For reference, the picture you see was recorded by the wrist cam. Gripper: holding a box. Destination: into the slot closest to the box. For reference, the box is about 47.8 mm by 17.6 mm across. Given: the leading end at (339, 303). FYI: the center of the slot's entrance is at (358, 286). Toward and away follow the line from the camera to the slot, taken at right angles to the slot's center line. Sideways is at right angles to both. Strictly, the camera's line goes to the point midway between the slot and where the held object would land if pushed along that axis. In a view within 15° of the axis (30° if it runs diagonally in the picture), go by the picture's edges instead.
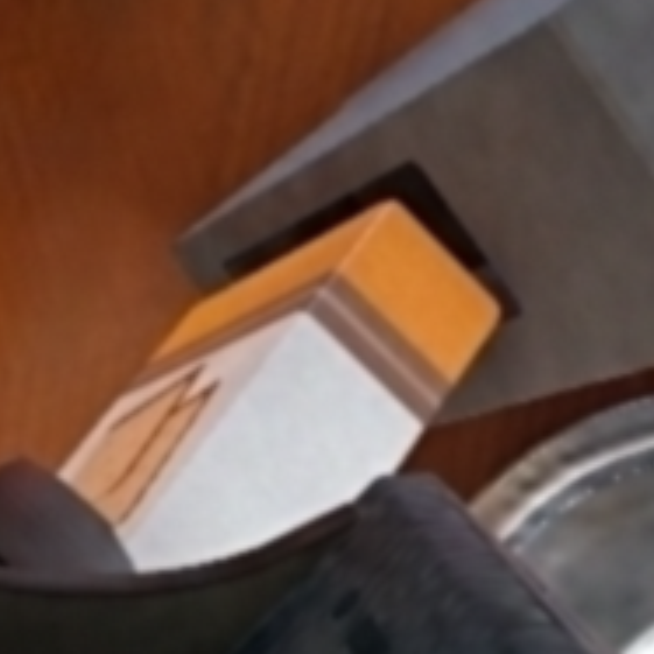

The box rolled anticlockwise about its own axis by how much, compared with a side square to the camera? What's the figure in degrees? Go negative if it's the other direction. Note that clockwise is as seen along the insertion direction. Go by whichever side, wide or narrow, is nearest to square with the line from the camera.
-15
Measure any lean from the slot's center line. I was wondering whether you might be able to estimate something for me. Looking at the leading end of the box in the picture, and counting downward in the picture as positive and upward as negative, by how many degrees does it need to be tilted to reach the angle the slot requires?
+10°
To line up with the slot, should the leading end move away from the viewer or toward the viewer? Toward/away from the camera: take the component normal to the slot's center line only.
away
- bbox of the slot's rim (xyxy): [220, 157, 526, 388]
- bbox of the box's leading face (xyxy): [197, 189, 511, 394]
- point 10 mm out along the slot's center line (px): (302, 335)
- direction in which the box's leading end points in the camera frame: [0.52, -0.71, 0.48]
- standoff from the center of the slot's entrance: 6 mm
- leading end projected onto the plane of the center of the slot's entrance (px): (376, 271)
